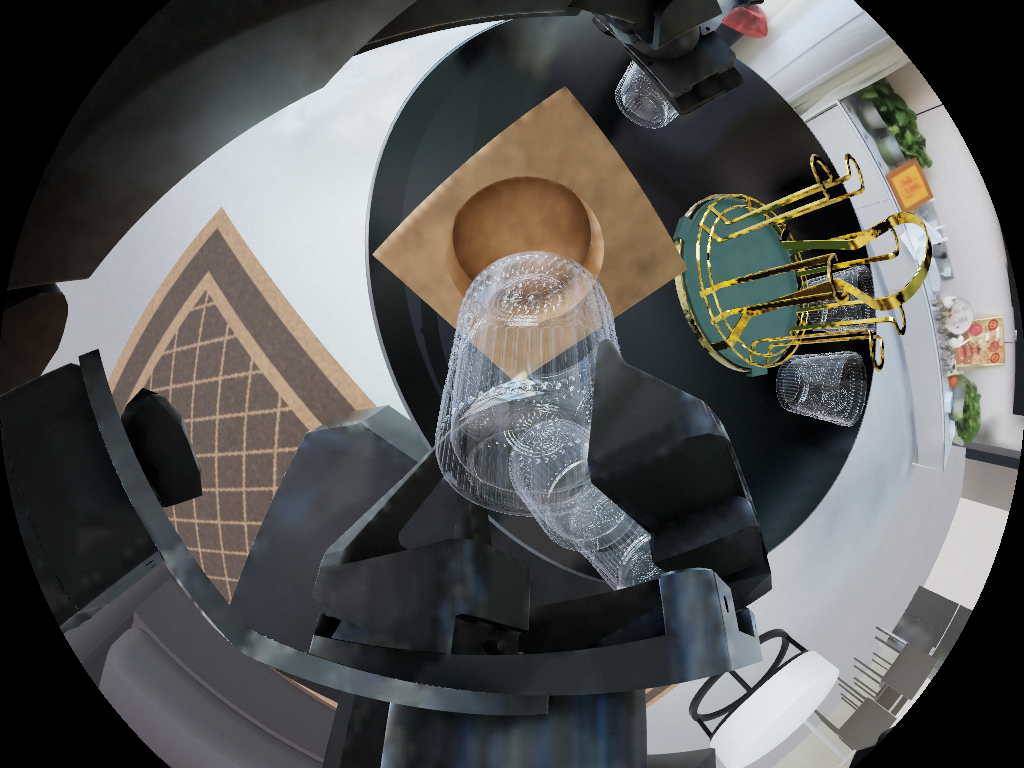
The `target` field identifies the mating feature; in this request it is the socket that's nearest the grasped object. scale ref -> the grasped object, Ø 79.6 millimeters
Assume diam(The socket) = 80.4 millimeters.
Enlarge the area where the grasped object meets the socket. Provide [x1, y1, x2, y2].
[240, 150, 700, 610]
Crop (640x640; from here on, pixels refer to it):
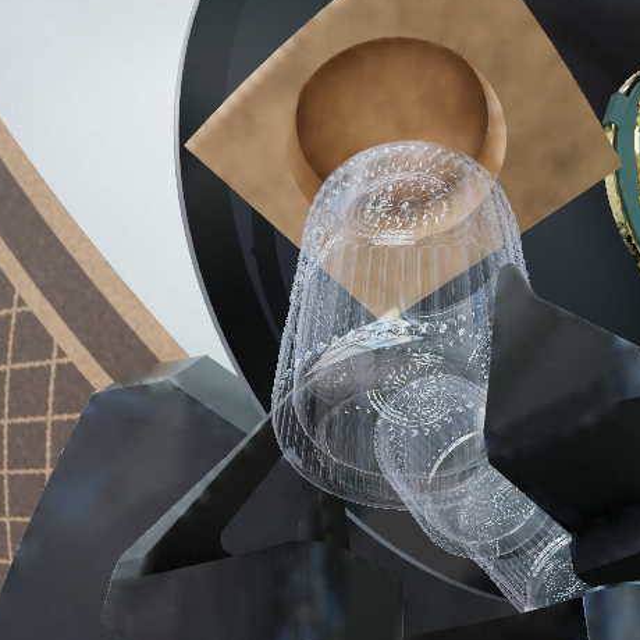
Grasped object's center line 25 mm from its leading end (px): [411, 274]
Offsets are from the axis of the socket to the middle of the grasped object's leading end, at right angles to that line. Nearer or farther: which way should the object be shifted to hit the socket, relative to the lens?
Nearer
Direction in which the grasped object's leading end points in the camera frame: [0.05, -0.65, 0.76]
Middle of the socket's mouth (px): [397, 146]
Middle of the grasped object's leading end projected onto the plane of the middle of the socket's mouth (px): [409, 227]
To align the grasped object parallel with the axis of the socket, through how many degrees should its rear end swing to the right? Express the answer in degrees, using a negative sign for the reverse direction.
5
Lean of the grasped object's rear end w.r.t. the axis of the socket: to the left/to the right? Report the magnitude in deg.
5 deg left
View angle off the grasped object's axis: 30 deg
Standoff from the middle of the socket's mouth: 7.5 mm
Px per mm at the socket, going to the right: 2.8
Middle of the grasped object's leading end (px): [411, 236]
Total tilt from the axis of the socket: 5 deg
